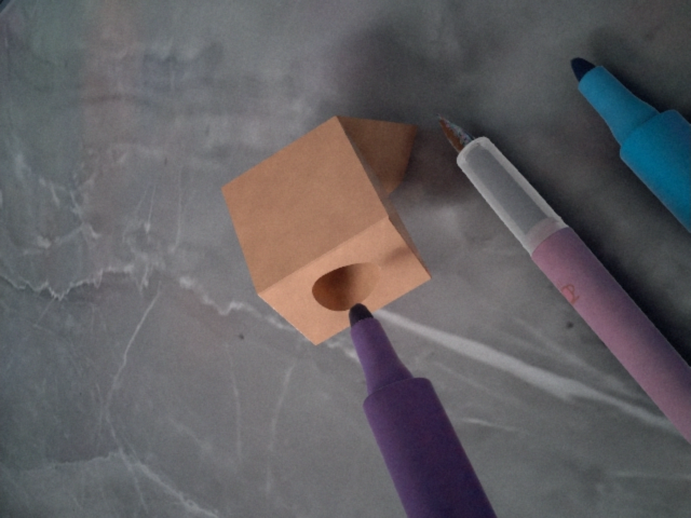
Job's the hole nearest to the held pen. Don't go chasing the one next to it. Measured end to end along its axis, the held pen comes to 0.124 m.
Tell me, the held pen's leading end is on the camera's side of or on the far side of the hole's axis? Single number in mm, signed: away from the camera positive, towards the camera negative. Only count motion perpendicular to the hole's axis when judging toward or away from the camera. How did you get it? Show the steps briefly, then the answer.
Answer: Leading end at (355, 303), hole at (347, 286)
Gap along the axis ≈ 9.2 mm
Pushed straight in, it lands at (342, 274)
Its miss has a component of 13.1 px towards the camera
Scale that way ≈ 2.48 px/mm
Offset = 13.1 / 2.48 = 5.3 mm
Answer: -5.3

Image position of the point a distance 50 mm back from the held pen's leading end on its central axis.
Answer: (443, 500)

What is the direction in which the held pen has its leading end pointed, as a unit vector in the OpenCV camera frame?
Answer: [-0.33, -0.72, 0.62]

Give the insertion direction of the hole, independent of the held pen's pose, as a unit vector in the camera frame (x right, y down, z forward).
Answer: [-0.32, -0.72, 0.62]

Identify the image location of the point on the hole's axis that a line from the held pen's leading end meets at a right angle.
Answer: (359, 315)
